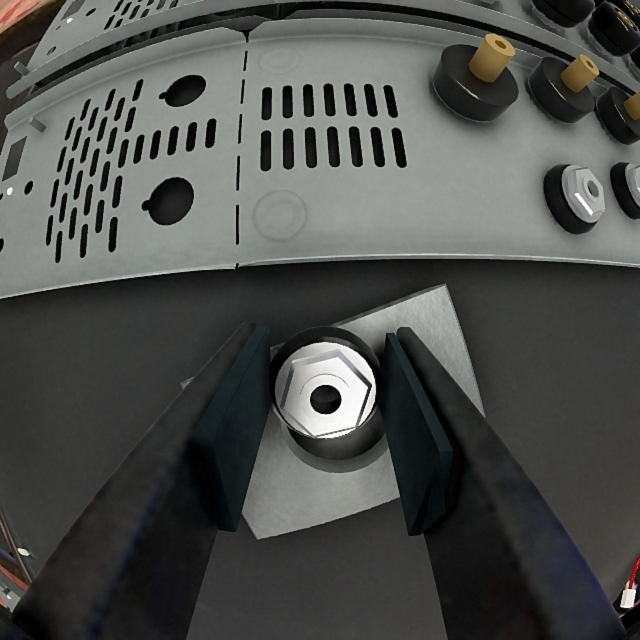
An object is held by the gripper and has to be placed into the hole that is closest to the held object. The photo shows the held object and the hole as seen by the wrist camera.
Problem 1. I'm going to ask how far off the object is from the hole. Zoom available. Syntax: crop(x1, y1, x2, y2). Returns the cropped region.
crop(180, 210, 470, 500)
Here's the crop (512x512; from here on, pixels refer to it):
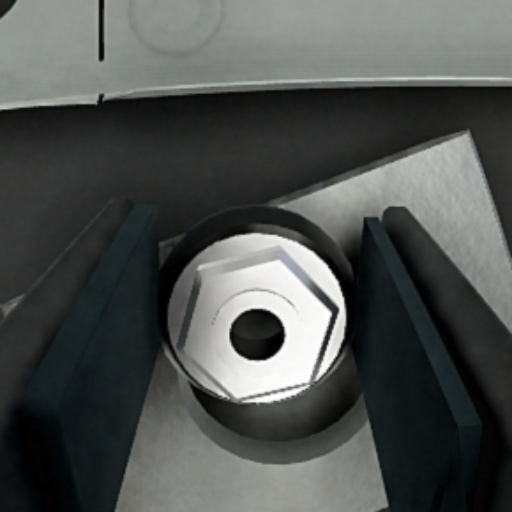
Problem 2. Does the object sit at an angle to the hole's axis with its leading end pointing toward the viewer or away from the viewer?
Toward
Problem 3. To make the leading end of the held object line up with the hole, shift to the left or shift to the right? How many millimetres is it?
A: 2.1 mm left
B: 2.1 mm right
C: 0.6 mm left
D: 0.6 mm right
B
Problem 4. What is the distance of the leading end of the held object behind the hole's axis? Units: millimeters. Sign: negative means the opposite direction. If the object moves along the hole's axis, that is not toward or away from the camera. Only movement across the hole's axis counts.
-12.2
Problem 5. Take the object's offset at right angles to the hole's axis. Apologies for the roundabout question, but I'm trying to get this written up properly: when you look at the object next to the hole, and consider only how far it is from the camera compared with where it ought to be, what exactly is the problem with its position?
It's too close to the camera
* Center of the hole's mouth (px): [283, 372]
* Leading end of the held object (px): [256, 303]
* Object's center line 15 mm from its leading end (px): [257, 335]
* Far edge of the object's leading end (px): [274, 391]
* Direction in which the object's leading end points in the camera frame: [0.00, -0.07, 1.00]
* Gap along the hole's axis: 2.0 mm
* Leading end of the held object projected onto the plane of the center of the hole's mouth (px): [255, 300]
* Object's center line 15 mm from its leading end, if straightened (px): [259, 327]
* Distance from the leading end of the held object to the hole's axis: 12.4 mm
